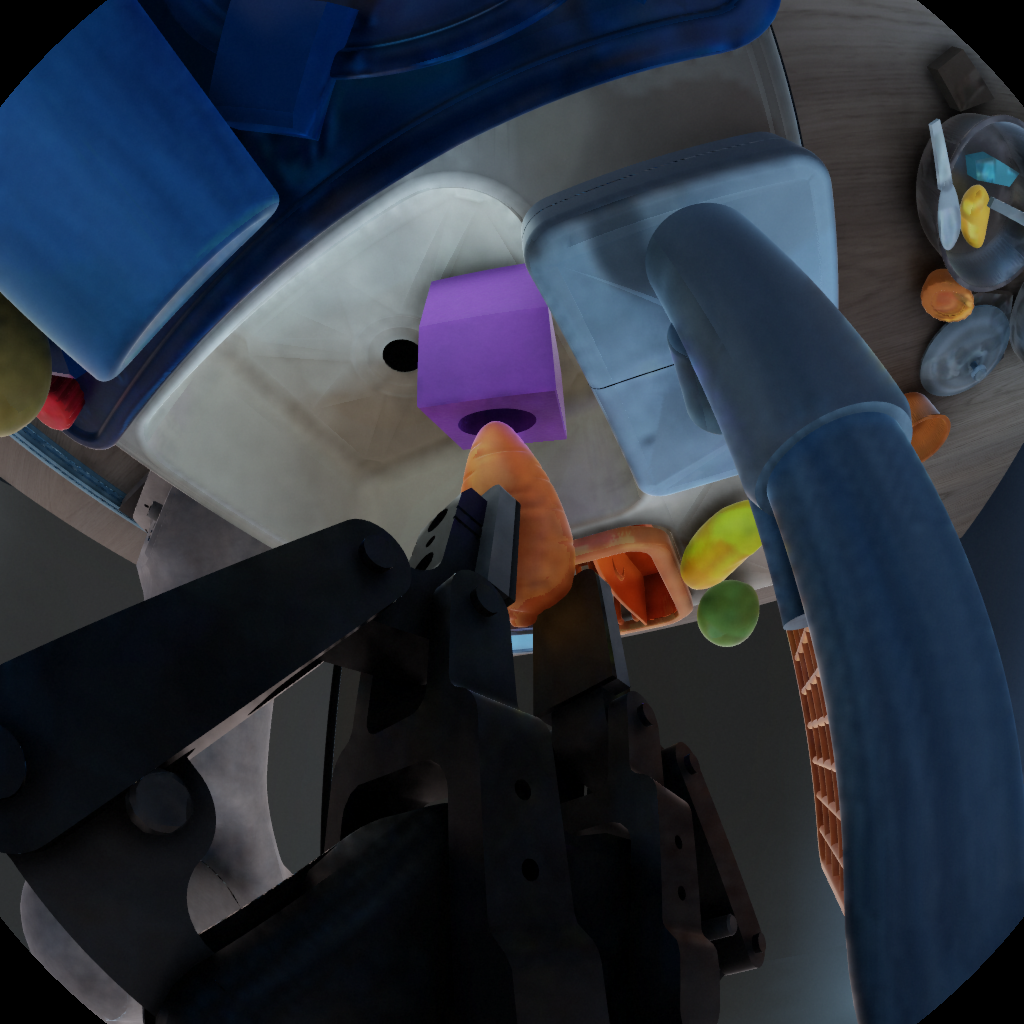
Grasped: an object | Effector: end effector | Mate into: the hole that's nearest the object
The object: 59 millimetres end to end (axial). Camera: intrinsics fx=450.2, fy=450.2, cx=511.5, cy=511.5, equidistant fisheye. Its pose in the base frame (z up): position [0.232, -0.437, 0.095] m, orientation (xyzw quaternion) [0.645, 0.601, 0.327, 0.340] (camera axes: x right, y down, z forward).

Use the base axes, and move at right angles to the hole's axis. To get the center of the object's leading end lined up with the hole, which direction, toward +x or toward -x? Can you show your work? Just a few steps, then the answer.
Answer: Move to the right ≈ 0.7 mm, along [0.06, 1.00, -0.04]
Move further from the camera ≈ 17.6 mm, along [0.90, -0.07, -0.42]
x: 0.7 × 0.06 + 17.6 × 0.9 = 15.9 mm
So: +x
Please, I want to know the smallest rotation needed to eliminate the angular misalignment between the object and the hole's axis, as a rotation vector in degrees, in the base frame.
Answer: [6, 7, -3]
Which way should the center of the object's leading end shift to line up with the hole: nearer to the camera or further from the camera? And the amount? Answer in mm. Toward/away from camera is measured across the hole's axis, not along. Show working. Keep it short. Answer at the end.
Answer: Leading end at x=495, y=423, hole at x=497, y=423
Gap along the axis ≈ 6.4 mm
Pushed straight in, it lands at x=494, y=403
Its miss has a component of 19.6 px nearer to the camera
Scale that way ≈ 1.12 px/mm
Offset = 19.6 / 1.12 = 17.5 mm
So: Further, 17.5 mm
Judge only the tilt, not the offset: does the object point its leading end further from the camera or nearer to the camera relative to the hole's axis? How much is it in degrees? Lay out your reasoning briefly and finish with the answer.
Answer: If it were straight, the object would be seen about 70° from end-on
It's seen about 63° from end-on
Its rear end leans 70 - 63 = 7° nearer to the camera, so its leading end points further from the camera
So: Further, 7°
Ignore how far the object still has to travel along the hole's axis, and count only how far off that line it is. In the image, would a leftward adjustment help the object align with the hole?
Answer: No
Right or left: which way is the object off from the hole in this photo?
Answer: It's off to the left.
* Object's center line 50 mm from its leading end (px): x=522, y=592
